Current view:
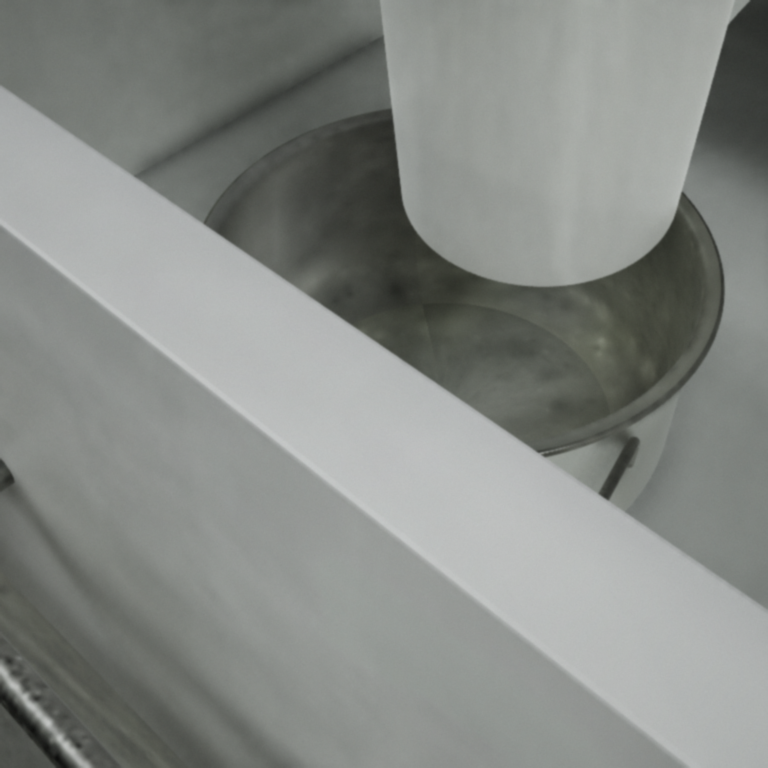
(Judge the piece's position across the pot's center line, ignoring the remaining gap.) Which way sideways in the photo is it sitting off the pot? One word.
right

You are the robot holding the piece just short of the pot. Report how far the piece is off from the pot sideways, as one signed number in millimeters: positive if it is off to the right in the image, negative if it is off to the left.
+17.8 mm

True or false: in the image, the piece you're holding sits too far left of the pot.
False

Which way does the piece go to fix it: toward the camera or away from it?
Toward the camera, 20.1 mm.

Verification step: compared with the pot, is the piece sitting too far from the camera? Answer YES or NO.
YES

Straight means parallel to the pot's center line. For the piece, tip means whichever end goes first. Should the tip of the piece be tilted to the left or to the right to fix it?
The tip should be tilted to the left.

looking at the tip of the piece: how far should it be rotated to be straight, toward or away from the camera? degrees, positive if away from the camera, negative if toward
-5°

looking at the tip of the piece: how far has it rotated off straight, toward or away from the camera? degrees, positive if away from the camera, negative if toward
+5°
